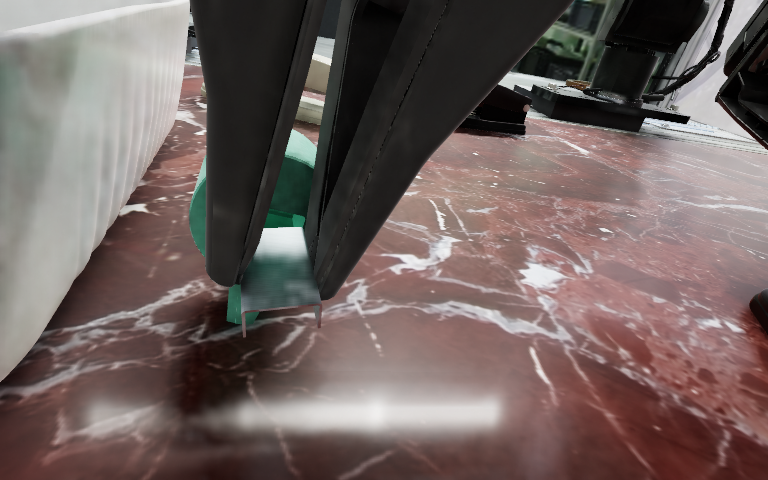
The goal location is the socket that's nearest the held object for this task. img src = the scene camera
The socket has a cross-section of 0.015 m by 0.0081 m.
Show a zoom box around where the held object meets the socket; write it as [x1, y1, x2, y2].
[180, 140, 410, 370]
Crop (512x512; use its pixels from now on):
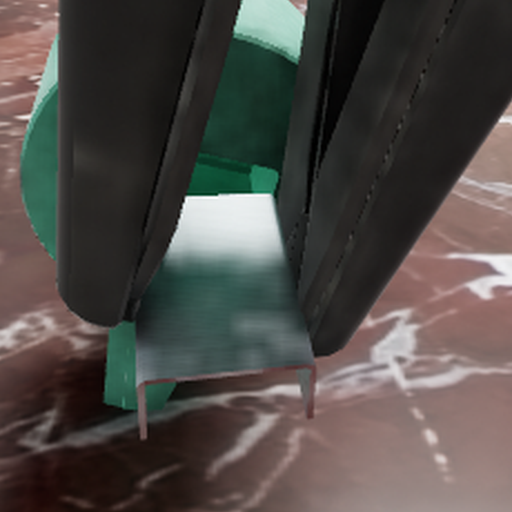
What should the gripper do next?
Swing the held object's rear end 2° left and 5° to the near side, pivoting on its leading end. Twist it 15° clockwise, as seen from its rear end. Move the held object 1.7 mm to the far side. Then guide it straight in.
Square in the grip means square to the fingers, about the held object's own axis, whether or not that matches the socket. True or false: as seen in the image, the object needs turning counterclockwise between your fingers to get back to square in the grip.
False
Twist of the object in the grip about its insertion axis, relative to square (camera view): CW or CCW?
CCW
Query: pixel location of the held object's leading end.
[205, 222]
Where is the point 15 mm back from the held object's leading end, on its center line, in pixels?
[219, 328]
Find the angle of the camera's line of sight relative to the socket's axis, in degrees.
29
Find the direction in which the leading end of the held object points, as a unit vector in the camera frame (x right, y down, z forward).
[-0.29, -0.58, 0.76]
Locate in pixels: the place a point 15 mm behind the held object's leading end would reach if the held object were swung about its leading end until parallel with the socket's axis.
[211, 317]
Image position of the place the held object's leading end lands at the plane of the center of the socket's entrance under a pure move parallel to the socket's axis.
[202, 174]
